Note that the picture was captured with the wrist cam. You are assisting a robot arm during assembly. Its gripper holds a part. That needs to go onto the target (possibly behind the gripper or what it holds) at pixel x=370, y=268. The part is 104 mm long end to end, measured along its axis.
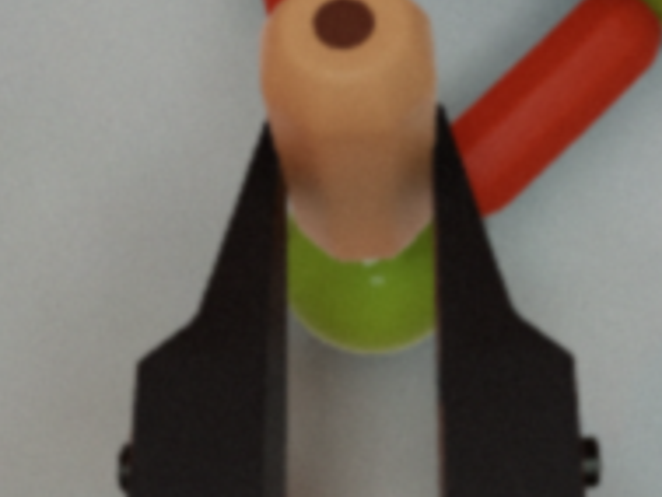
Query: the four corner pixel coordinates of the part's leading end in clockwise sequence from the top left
[277, 278], [367, 191], [465, 268], [376, 362]
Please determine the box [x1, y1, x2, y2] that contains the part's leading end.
[277, 191, 465, 362]
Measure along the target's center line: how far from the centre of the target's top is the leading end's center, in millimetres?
Unclear from nearly end-on: about 2 to 21 mm. A side view would help.
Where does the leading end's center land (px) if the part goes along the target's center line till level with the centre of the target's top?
[372, 269]
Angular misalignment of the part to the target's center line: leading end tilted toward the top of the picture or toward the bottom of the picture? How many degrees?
Down, 24°
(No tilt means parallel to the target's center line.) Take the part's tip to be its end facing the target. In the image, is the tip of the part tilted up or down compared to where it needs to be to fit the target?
down
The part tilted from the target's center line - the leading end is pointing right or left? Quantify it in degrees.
Right, 1°
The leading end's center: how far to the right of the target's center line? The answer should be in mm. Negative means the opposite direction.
0
